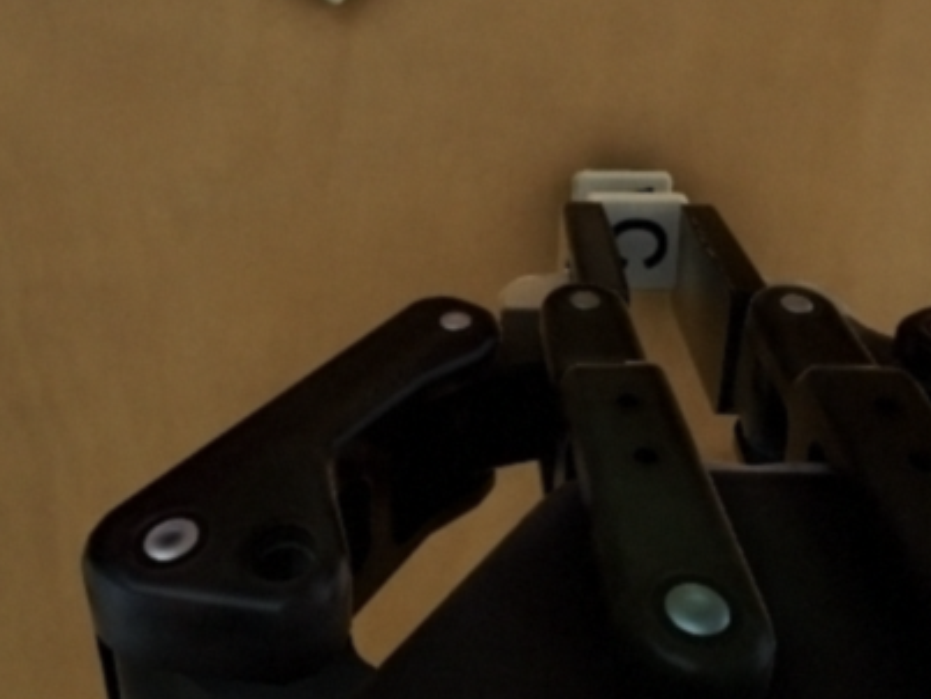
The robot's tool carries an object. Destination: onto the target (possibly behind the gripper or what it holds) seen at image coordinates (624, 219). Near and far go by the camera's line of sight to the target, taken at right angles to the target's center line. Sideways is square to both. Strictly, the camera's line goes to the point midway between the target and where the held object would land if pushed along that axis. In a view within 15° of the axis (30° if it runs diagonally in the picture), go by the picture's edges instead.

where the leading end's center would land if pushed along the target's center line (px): (622, 219)
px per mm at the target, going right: 4.9
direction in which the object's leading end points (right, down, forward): [0.00, -0.27, 0.96]
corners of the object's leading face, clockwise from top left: (585, 190), (685, 191), (678, 284), (581, 283)
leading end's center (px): (632, 238)
